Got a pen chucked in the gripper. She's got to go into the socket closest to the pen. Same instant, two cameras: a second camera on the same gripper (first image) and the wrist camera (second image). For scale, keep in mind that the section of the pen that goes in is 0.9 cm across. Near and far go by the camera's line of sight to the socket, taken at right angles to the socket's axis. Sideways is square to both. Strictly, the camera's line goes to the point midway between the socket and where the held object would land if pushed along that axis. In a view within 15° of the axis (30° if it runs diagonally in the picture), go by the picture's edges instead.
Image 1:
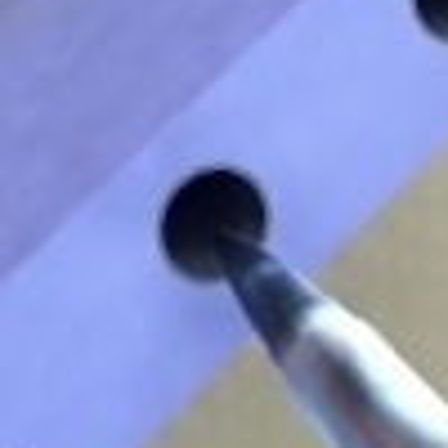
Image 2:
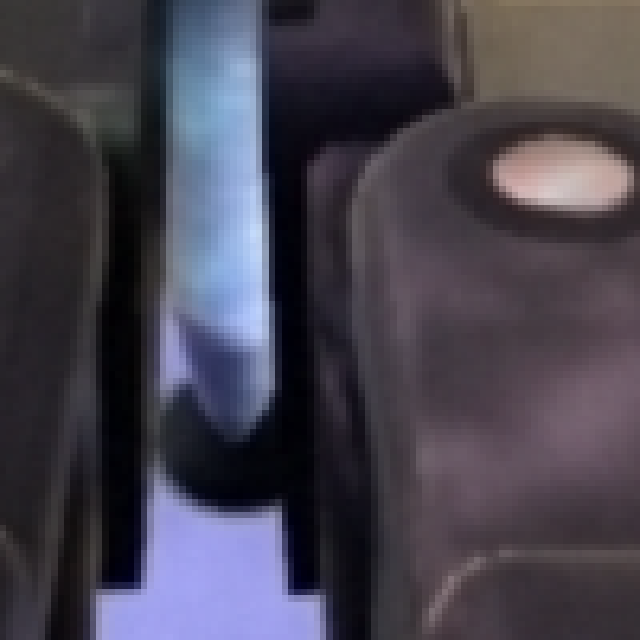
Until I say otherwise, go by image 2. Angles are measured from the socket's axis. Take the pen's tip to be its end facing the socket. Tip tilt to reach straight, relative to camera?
8° toward the camera.
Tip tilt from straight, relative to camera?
8° away from the camera.
